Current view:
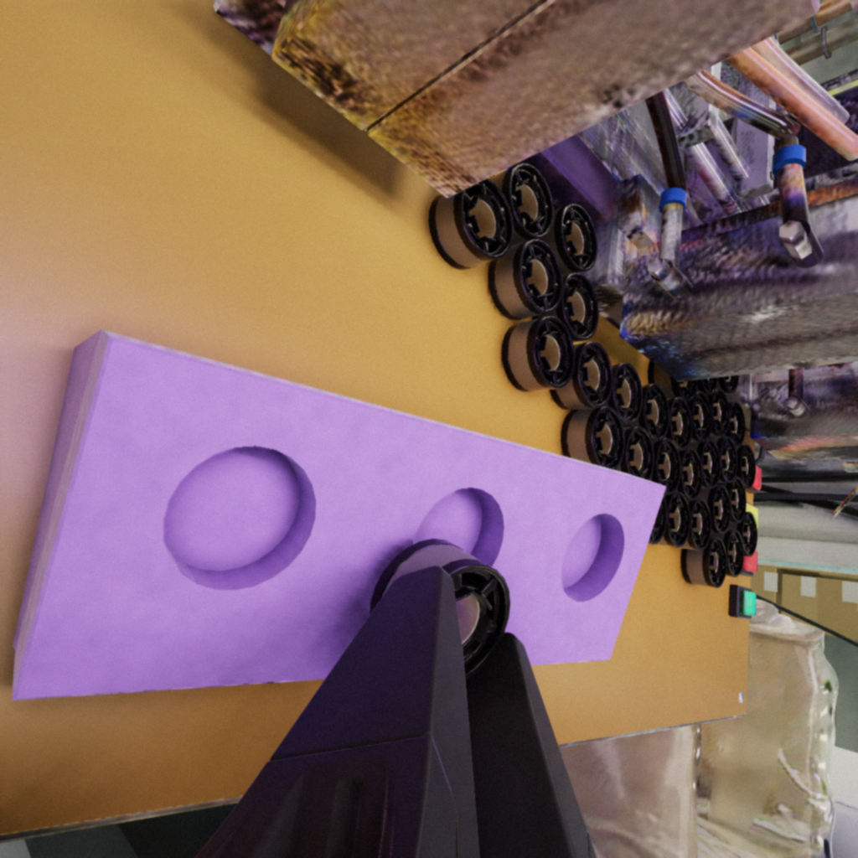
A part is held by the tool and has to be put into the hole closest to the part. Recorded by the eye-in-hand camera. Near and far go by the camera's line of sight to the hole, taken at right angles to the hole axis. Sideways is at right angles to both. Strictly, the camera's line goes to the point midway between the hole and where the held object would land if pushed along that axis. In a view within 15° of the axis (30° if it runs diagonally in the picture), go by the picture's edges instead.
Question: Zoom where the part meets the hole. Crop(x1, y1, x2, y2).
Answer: crop(200, 340, 580, 720)
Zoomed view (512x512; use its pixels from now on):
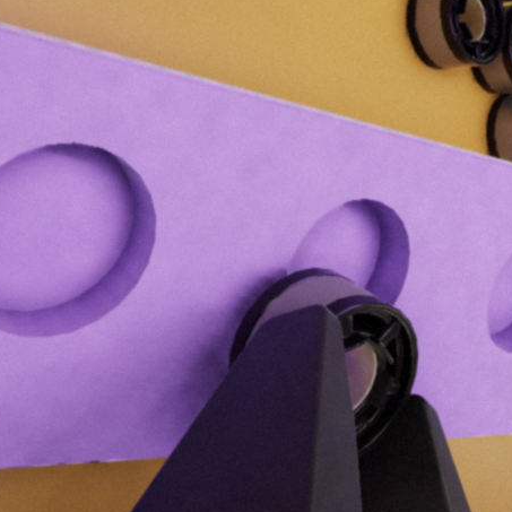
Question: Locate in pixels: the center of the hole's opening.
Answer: (350, 273)
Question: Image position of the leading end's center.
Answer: (299, 344)
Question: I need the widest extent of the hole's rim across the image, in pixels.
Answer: 158
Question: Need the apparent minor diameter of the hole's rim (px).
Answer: 113
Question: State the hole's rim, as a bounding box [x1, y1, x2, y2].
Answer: [284, 198, 410, 347]
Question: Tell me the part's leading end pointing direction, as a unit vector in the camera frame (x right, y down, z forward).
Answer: [-0.57, -0.21, 0.79]
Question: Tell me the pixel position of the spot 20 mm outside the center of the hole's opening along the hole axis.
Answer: (429, 323)
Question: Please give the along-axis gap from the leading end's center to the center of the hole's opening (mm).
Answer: 5
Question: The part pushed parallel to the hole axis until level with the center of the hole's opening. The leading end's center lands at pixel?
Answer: (281, 329)
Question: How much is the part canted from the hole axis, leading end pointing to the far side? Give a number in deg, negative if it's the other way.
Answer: -1
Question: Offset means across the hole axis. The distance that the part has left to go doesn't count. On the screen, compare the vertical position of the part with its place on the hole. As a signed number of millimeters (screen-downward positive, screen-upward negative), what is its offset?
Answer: +14 mm
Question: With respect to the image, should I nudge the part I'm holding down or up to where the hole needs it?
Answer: up
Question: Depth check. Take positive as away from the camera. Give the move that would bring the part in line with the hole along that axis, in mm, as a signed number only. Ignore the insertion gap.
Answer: +6
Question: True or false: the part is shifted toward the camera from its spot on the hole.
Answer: True
